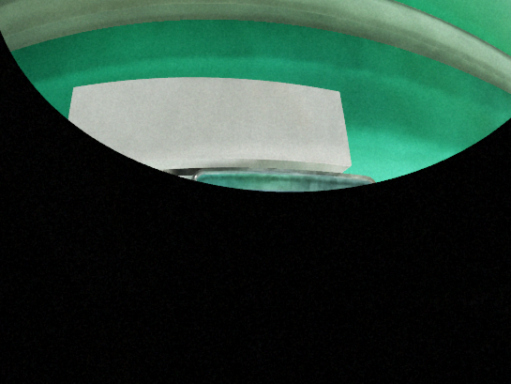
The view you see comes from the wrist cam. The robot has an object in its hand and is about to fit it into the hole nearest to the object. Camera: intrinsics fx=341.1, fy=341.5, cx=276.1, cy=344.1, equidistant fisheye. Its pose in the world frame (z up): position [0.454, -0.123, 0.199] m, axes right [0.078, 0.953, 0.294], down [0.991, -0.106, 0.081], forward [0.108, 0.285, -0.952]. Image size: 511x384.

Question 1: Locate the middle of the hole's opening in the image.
[212, 171]
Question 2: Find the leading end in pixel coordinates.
[285, 171]
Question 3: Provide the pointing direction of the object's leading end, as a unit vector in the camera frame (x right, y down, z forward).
[0.04, -0.99, -0.13]
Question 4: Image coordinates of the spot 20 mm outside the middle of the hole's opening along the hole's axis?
[213, 212]
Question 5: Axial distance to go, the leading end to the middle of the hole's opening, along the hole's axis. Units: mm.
5.4 mm
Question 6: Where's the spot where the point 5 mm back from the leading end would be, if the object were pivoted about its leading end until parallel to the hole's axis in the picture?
[286, 181]
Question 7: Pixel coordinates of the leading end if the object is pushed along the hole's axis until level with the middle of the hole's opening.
[284, 160]
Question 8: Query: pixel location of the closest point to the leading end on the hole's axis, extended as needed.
[212, 181]
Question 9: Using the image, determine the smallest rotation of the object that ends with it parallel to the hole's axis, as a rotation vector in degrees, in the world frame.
[0, -3, 6]
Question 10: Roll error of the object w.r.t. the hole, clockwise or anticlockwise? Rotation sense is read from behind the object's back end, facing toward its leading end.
Anticlockwise
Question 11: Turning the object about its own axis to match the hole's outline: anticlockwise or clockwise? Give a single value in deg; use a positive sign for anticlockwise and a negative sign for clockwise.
-16
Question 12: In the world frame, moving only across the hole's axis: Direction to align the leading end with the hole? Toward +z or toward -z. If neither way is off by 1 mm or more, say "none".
-z
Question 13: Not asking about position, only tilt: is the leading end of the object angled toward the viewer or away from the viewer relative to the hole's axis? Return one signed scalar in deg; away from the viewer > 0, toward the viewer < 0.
-1
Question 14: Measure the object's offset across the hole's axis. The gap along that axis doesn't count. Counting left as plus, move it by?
32.1 mm
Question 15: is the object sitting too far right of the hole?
yes
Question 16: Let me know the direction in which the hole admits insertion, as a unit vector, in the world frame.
[-1.00, 0.00, 0.00]
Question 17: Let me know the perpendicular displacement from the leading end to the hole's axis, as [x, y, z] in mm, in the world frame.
[0.0, -29.7, -13.7]
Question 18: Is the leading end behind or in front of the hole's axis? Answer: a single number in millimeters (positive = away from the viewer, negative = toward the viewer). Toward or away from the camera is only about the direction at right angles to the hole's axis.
-6.1
